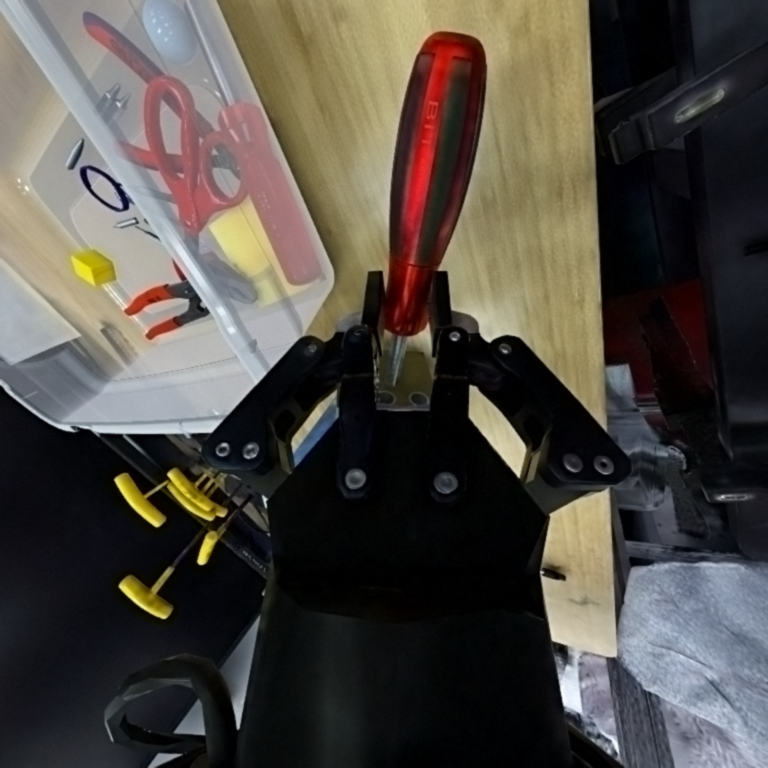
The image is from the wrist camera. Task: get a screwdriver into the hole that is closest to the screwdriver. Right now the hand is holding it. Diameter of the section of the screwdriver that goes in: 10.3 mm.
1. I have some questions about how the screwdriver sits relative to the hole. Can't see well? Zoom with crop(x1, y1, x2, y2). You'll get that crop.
crop(340, 330, 440, 430)
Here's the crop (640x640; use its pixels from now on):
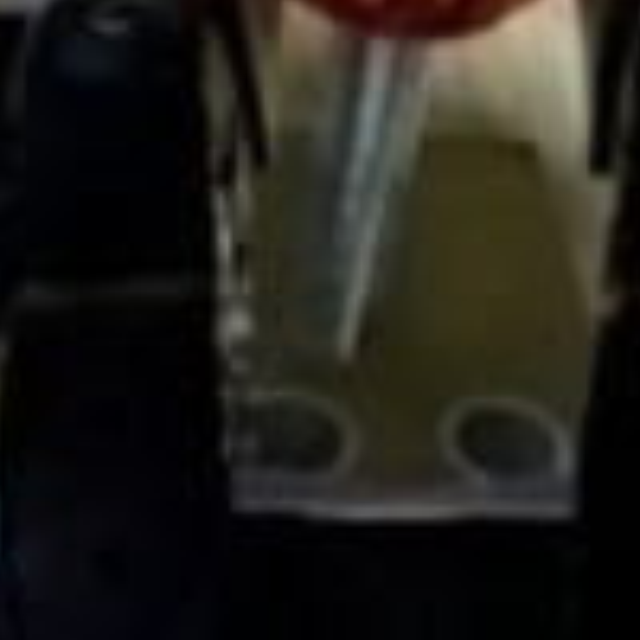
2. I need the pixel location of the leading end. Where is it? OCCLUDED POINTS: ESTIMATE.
[327, 332]
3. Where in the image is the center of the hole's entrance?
[292, 436]
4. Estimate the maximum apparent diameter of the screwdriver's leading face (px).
91 px
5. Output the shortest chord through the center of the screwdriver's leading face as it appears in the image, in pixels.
65 px
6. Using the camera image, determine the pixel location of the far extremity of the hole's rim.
[300, 399]
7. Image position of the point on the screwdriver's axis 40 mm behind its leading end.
[381, 49]
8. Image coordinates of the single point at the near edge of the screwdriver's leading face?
[321, 364]
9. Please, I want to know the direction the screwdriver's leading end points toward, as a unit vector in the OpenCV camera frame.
[-0.11, 0.68, 0.72]
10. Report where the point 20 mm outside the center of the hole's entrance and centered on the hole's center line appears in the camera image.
[318, 305]
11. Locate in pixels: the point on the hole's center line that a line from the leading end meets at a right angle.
[306, 367]
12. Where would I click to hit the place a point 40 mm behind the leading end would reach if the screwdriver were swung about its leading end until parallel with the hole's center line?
[389, 32]
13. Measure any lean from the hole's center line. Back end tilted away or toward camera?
toward
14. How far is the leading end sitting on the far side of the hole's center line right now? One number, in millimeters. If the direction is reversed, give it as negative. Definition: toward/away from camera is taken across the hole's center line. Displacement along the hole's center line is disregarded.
6.5
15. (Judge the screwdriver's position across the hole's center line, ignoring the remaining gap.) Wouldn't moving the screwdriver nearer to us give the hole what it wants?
Yes
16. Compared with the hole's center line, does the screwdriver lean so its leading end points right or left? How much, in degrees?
right, 1°
